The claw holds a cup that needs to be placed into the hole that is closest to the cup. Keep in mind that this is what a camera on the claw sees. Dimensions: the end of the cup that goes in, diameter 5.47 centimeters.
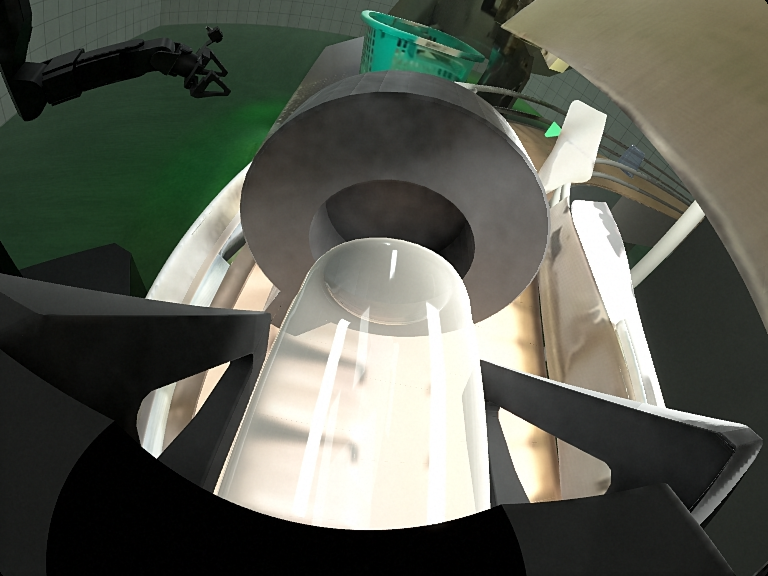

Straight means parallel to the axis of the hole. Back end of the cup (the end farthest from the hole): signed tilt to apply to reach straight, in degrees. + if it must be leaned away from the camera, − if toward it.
-3°

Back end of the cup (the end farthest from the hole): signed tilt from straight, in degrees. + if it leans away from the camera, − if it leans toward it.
3°

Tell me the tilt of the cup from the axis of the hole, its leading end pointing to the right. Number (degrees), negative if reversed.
1

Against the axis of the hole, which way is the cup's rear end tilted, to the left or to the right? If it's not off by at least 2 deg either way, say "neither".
neither
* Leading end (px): (387, 287)
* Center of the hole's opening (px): (390, 252)
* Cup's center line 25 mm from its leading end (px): (376, 360)
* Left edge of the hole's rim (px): (308, 242)
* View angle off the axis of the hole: 43 deg
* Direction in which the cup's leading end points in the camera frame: [0.12, -0.79, 0.60]
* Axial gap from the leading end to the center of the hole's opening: 0.016 m
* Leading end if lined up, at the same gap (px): (386, 287)
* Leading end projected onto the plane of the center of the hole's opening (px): (392, 252)
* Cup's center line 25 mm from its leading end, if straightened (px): (378, 358)
